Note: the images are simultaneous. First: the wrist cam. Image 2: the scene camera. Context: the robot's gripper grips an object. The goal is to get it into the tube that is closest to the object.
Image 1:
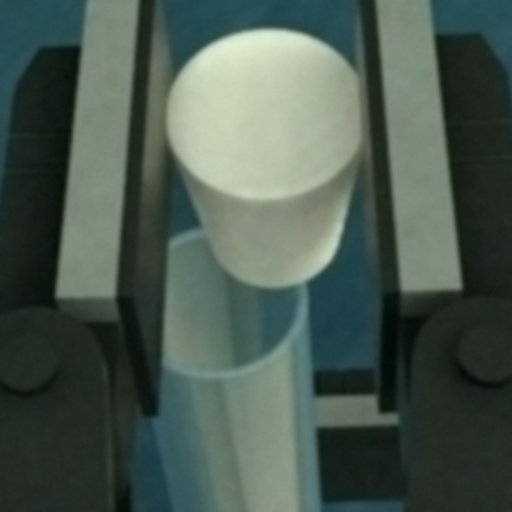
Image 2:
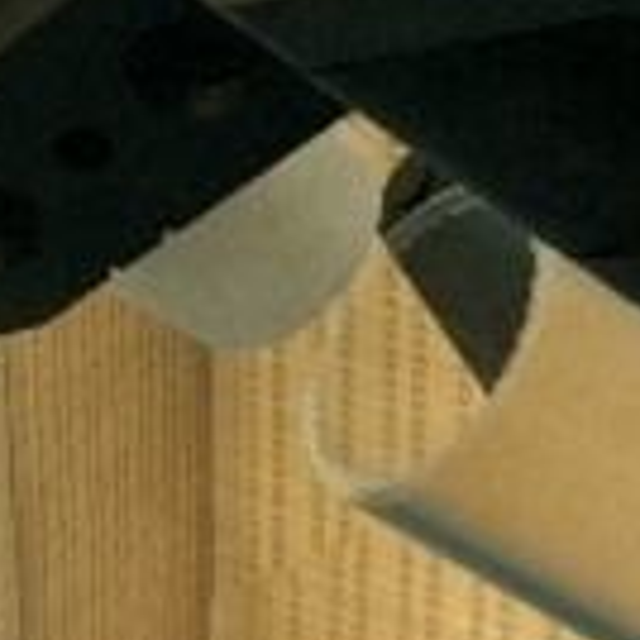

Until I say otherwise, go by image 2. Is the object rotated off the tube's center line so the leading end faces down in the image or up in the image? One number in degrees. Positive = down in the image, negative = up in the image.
+6

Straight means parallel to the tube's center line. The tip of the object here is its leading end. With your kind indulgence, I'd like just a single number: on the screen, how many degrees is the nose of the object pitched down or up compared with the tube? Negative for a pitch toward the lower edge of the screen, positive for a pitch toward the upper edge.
-6°

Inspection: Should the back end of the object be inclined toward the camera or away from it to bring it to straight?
The back end should be inclined 4° away from the camera.

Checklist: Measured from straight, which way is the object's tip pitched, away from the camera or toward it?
The tip is pitched 4° away from the camera.

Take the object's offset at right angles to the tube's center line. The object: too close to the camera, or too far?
Too far
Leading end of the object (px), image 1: (274,231)
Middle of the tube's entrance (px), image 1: (216,297)
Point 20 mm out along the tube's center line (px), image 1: (202,195)
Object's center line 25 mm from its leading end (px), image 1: (266,116)
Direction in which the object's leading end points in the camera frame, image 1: [0.06, 0.53, 0.84]
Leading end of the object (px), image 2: (293,251)
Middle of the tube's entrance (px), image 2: (416,337)
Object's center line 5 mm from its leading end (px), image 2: (237,207)
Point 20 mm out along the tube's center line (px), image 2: (154,175)
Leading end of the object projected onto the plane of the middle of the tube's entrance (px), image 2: (356,290)
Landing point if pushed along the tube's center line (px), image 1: (276,256)
